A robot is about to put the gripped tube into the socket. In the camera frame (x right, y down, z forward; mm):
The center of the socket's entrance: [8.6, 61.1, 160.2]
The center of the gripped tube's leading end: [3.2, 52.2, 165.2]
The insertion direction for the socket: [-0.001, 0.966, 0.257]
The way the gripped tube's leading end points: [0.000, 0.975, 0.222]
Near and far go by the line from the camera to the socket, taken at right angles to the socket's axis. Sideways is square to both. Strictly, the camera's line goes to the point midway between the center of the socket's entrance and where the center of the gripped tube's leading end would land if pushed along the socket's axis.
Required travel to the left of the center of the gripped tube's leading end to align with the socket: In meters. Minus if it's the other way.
-0.0057

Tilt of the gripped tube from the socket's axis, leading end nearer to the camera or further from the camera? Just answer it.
nearer

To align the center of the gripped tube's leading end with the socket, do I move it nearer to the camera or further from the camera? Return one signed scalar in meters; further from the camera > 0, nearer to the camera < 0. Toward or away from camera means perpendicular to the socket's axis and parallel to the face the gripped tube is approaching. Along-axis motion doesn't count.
-0.0069
